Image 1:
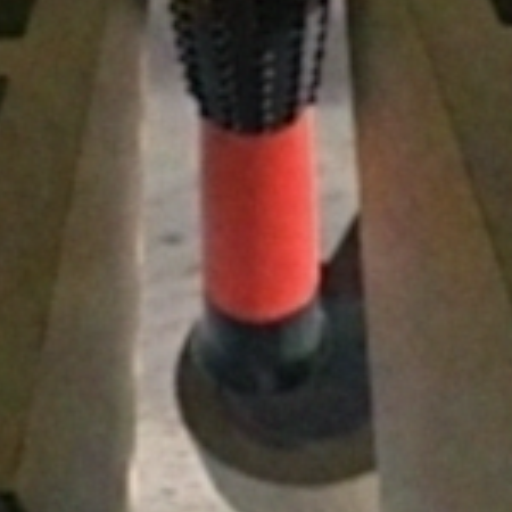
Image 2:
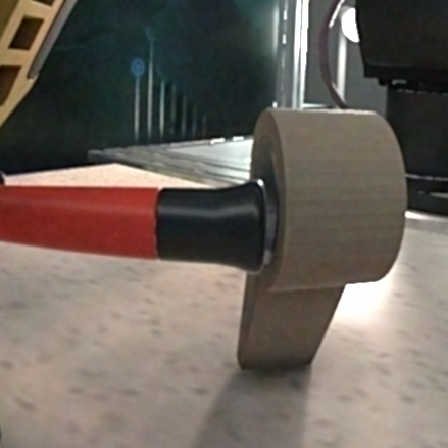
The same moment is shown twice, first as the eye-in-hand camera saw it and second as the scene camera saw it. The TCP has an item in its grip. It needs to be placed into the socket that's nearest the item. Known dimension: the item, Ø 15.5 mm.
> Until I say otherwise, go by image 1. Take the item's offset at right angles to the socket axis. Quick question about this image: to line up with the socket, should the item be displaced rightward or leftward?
It should be displaced rightward.
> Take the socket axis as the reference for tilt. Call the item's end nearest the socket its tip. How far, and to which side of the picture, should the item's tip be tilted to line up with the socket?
7° to the right
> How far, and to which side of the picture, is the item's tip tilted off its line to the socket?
7° to the left
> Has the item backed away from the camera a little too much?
Yes
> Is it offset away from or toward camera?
Away
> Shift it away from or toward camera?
Toward
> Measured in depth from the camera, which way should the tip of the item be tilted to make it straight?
Toward the camera
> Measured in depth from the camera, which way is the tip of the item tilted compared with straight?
Away from the camera
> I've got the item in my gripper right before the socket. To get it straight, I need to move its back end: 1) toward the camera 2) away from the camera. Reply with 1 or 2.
2
